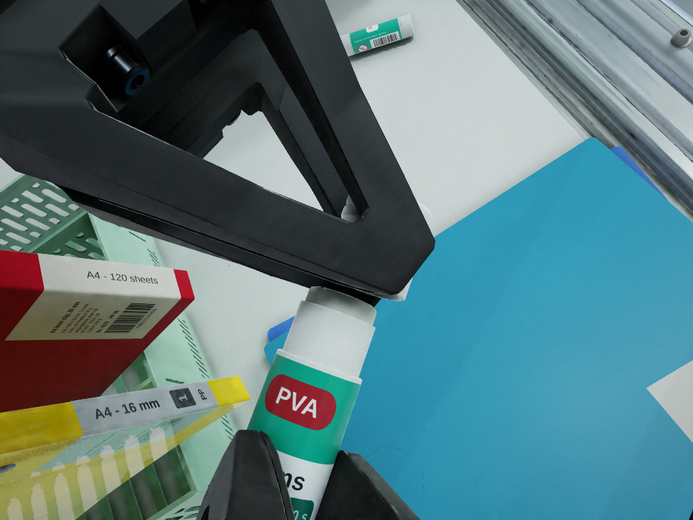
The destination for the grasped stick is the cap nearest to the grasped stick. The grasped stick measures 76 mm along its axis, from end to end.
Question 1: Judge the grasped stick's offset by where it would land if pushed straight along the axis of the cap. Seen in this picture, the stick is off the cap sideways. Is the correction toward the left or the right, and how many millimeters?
Toward the right, 3 mm
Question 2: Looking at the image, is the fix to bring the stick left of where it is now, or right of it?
The fix is to bring it right.
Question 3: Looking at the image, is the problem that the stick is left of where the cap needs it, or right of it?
It's left of it.
